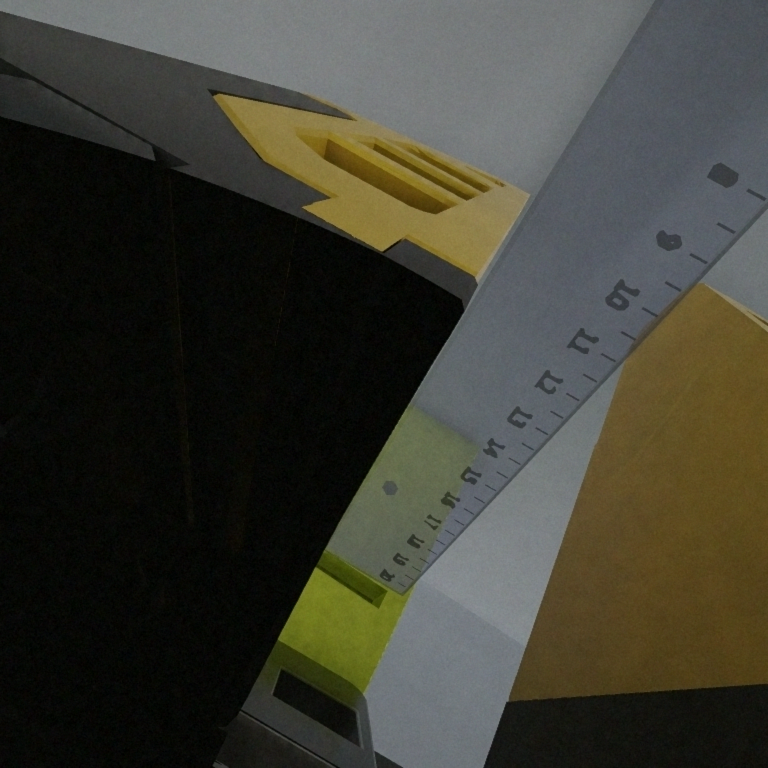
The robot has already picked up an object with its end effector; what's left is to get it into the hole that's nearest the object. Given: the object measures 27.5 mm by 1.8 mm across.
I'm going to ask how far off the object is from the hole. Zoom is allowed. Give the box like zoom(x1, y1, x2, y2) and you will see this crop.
zoom(240, 280, 640, 680)
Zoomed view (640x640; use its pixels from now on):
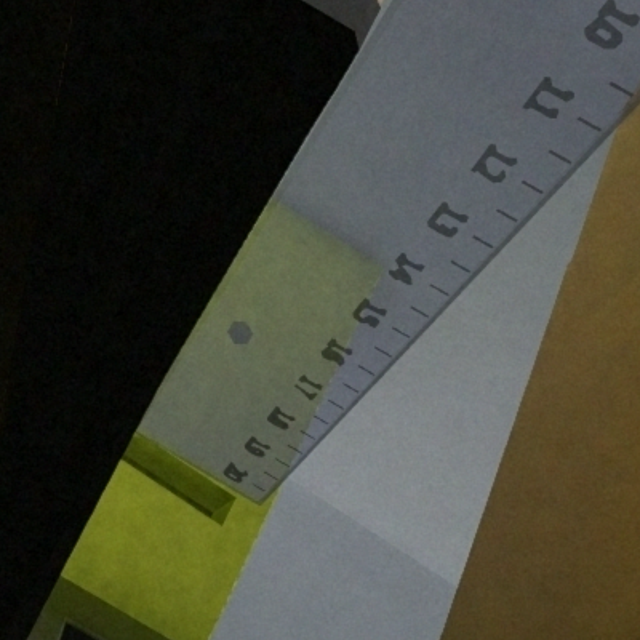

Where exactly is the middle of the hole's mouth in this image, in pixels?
x=162, y=467

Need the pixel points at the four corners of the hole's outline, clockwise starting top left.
x=105, y=410, x=236, y=497, x=222, y=526, x=88, y=437

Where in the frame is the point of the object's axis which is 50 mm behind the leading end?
x=316, y=308

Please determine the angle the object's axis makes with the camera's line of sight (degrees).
33°

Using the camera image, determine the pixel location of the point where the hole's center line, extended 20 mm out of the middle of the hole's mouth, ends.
x=183, y=444

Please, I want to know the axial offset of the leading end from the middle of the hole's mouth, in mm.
16 mm

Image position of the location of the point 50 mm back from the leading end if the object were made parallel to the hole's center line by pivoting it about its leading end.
x=282, y=385

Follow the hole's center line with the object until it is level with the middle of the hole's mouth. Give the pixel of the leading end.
x=179, y=480

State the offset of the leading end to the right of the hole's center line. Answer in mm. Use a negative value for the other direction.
4

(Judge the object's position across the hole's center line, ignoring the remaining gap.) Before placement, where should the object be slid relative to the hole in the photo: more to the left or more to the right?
It should be slid more to the left.

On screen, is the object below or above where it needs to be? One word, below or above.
below

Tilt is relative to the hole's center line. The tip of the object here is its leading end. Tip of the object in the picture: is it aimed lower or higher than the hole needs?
lower

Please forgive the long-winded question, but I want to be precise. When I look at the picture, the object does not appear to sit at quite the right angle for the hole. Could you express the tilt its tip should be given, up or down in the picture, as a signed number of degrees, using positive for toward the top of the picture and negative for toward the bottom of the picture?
+14°

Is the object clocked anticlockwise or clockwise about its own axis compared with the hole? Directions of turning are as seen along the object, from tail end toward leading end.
anticlockwise

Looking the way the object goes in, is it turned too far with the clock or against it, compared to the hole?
Against it
